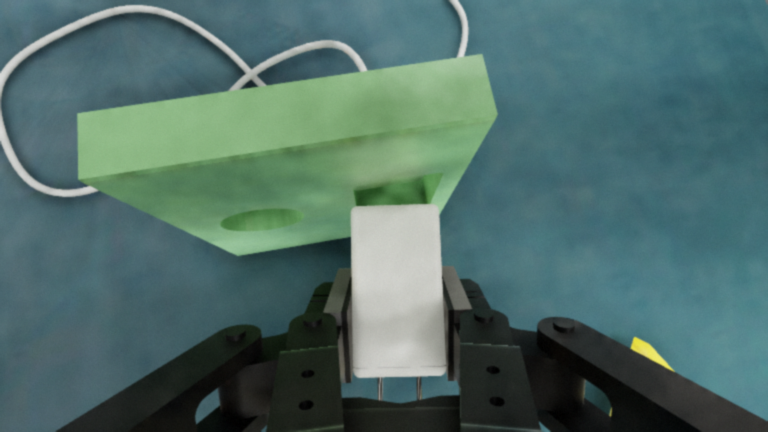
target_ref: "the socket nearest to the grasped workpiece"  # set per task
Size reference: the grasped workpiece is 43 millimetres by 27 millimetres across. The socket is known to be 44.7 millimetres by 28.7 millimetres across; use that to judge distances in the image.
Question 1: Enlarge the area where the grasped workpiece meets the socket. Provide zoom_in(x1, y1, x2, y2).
zoom_in(190, 72, 550, 432)
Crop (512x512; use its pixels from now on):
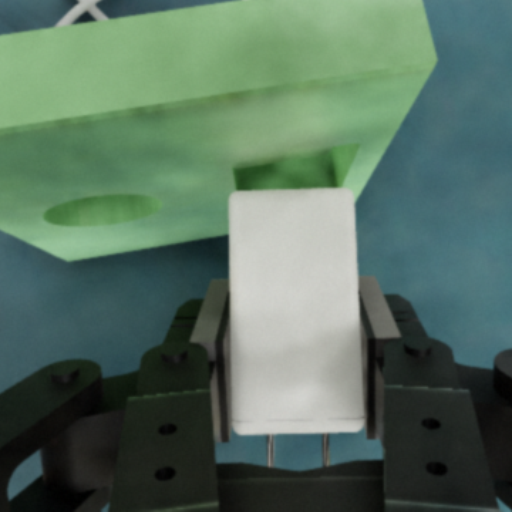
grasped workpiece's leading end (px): [290, 203]
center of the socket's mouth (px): [292, 180]
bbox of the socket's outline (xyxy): [231, 142, 361, 210]
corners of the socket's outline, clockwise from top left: [231, 163], [361, 142], [338, 193], [239, 210]
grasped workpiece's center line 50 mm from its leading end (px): [297, 414]
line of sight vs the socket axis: 75°
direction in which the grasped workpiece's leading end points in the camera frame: [-0.03, -0.99, 0.15]
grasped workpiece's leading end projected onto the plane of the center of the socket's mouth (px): [286, 179]
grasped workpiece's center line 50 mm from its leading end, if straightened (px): [329, 413]
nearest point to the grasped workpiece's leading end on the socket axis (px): [296, 203]
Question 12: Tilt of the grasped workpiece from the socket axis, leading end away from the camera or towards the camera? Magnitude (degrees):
towards, 4°
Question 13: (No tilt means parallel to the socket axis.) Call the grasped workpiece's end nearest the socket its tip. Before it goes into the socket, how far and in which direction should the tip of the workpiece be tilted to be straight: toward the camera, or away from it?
4° away from the camera
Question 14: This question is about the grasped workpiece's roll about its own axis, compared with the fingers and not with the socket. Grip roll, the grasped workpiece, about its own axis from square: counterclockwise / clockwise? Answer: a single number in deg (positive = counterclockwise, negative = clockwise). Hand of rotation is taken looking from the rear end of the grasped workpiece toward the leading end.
0
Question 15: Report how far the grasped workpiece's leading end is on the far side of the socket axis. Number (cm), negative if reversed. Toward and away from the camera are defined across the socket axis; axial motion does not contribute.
-0.19
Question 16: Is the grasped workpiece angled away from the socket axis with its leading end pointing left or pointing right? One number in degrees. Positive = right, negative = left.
+9
